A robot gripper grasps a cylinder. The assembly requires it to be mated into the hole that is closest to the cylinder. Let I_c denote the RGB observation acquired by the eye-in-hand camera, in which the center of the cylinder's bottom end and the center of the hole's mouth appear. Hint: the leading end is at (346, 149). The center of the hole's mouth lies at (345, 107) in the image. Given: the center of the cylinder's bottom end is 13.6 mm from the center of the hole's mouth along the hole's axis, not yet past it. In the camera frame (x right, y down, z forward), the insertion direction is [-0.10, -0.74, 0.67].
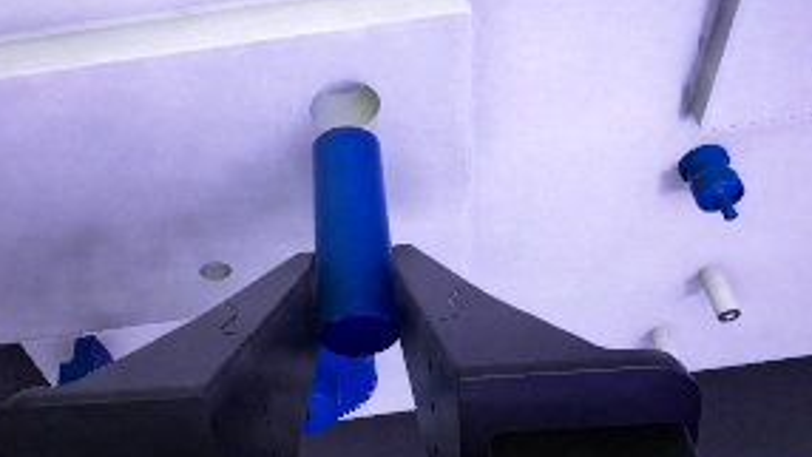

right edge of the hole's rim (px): (380, 102)
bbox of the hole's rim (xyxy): [310, 81, 380, 132]
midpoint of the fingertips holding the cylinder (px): (362, 262)

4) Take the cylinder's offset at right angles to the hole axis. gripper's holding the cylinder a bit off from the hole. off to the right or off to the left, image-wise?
to the left

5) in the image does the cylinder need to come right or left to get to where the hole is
right
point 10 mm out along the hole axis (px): (349, 137)
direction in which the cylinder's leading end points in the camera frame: [-0.04, -0.74, 0.67]
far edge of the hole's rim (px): (348, 132)
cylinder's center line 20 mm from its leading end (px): (350, 216)
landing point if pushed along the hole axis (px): (340, 108)

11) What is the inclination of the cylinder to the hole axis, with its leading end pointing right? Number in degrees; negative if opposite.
3

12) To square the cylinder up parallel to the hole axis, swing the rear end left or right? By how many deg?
3 deg right
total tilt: 3 deg
